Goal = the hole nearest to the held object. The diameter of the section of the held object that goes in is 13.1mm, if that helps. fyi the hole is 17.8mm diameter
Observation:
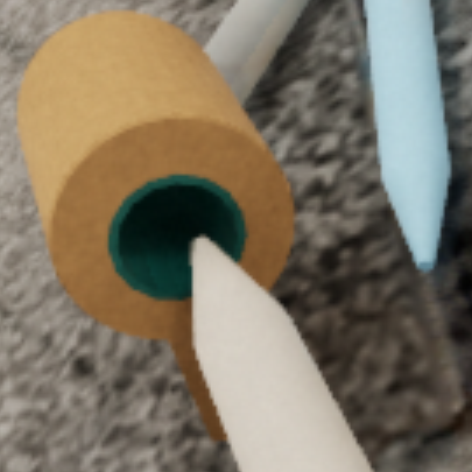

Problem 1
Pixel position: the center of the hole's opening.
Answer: (179, 241)
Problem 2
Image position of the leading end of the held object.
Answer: (201, 245)
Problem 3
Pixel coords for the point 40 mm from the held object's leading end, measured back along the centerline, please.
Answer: (287, 434)
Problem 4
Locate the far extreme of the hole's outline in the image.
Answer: (200, 287)
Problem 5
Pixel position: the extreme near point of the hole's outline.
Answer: (154, 188)
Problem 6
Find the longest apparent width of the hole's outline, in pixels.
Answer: 122 px
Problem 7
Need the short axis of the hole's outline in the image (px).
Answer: 106 px
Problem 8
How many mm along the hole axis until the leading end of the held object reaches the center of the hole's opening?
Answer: 2.9 mm
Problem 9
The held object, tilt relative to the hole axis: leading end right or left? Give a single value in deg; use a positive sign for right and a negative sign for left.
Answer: 0
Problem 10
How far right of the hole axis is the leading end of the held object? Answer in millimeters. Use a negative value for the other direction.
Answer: +2.7
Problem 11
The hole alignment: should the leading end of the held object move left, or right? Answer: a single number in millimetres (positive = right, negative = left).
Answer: -2.7
